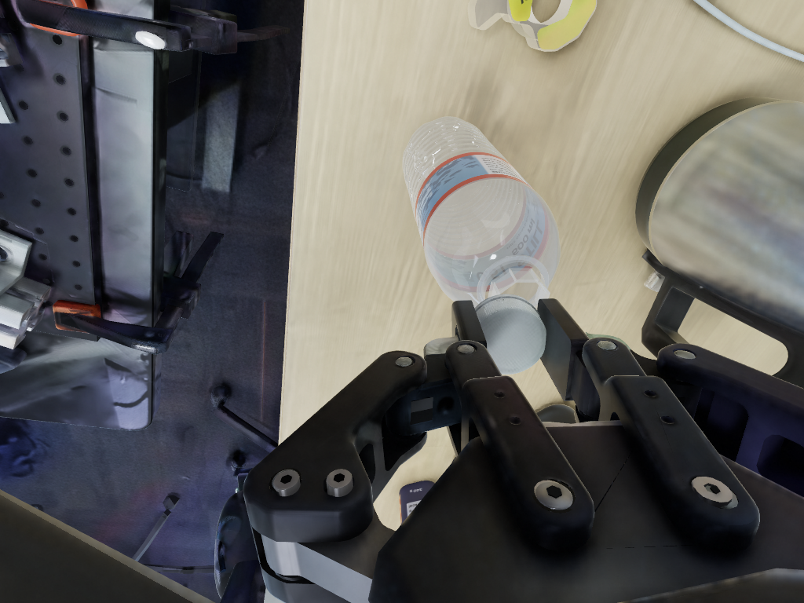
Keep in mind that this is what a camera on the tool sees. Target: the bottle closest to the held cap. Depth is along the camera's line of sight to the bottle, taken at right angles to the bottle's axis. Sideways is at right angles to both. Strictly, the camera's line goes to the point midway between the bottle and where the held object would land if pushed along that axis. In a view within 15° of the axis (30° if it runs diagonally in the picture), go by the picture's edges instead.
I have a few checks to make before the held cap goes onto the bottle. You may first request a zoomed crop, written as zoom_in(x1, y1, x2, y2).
zoom_in(400, 240, 580, 420)
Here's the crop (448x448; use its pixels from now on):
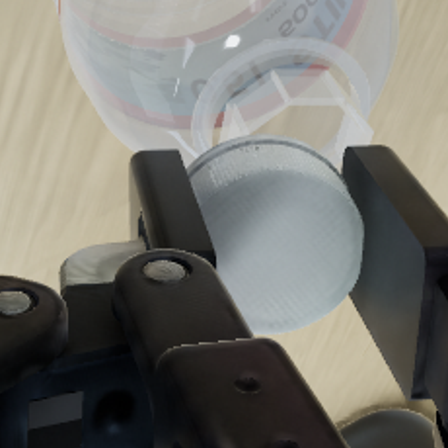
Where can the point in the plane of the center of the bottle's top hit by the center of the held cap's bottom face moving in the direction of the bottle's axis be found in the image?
(240, 184)
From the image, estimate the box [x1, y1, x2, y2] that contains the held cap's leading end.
[164, 133, 350, 300]
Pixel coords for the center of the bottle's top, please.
(301, 155)
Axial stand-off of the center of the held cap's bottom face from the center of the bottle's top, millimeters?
9.3 mm
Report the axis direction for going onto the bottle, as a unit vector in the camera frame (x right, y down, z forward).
[-0.09, -0.57, 0.82]
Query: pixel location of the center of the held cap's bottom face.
(256, 219)
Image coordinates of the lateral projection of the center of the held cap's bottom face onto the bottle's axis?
(320, 190)
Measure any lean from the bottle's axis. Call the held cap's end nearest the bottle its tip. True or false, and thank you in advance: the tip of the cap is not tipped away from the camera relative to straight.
False
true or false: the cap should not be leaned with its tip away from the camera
true
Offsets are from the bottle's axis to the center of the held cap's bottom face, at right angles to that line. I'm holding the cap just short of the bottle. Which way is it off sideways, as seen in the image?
Left.
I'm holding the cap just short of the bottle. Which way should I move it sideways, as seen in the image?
Right.
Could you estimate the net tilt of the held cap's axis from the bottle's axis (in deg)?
15°
